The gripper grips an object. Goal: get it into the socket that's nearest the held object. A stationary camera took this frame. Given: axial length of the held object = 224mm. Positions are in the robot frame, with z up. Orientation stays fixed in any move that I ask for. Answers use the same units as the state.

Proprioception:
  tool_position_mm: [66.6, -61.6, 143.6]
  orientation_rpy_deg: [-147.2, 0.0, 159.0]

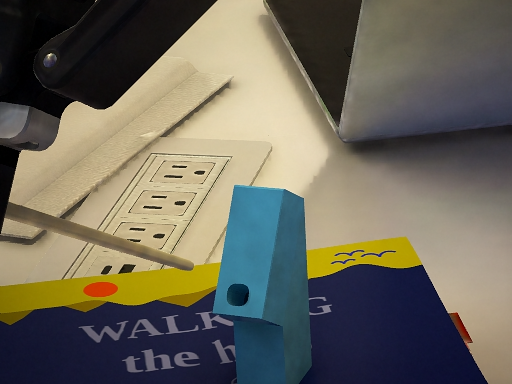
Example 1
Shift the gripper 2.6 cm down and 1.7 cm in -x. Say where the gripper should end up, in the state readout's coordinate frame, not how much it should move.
[49.6, -61.6, 117.6]
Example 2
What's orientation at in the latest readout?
[-147.2, 0.0, 159.0]
